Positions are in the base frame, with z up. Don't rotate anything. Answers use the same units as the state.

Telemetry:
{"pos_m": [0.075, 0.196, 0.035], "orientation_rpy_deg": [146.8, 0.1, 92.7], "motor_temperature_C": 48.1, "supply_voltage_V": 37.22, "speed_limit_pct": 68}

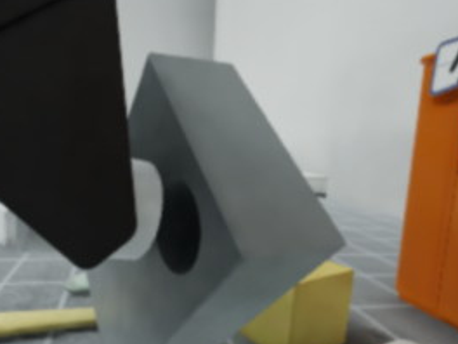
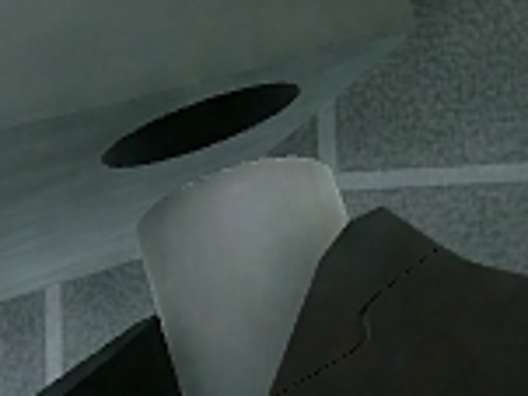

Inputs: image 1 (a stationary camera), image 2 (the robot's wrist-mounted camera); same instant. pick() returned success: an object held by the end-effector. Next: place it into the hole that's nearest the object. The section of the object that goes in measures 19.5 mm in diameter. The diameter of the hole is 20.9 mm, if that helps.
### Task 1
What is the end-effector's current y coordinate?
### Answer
0.196 m
